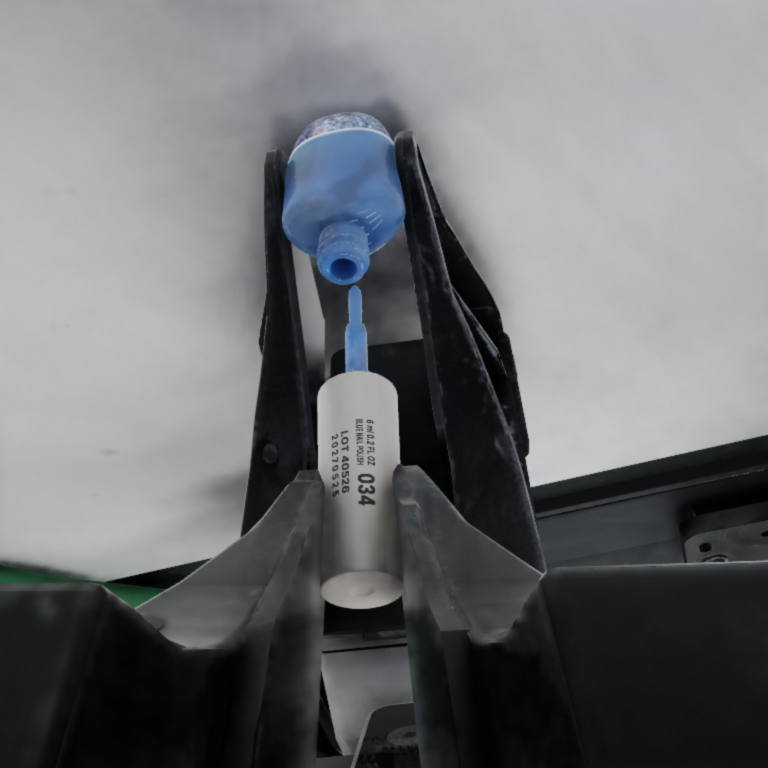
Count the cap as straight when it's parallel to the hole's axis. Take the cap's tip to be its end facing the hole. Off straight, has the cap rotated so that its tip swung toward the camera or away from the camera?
Away from the camera
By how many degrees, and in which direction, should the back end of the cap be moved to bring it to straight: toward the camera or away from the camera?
2°, away from the camera
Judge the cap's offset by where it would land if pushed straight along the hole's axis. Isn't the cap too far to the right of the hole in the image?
Yes
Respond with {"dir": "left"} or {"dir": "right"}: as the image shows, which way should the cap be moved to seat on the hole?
{"dir": "left"}
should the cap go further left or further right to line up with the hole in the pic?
further left
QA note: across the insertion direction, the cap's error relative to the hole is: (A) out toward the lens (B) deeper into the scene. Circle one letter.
B
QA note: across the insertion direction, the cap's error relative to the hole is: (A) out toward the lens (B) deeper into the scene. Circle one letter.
B
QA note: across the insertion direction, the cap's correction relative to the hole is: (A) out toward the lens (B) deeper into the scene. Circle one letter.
A
